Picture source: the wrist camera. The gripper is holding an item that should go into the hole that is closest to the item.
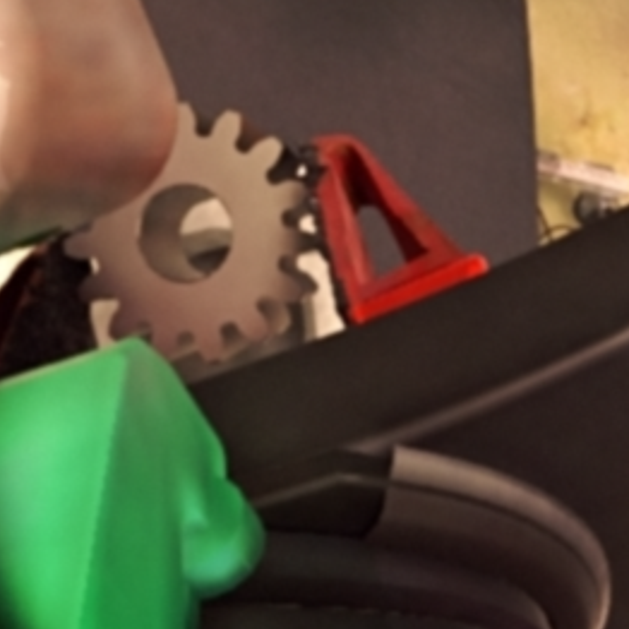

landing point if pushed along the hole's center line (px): (263, 261)
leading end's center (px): (219, 237)
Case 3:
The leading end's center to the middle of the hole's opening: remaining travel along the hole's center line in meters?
Can't tell exactly when looking along the axis: roughly 0.0320 to 0.0520 m. A look from the side would settle it.
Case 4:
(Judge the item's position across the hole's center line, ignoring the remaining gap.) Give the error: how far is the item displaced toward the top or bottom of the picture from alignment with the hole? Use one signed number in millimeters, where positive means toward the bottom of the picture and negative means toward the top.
-15.9 mm
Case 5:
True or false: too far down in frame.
False
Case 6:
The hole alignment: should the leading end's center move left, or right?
left
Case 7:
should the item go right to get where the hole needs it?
no
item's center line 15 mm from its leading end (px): (200, 235)
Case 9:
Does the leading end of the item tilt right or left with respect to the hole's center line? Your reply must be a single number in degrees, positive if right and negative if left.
-1
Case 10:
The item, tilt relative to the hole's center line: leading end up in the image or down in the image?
up
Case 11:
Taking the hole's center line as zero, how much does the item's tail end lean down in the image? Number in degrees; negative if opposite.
6
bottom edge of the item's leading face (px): (221, 348)
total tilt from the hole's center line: 7°
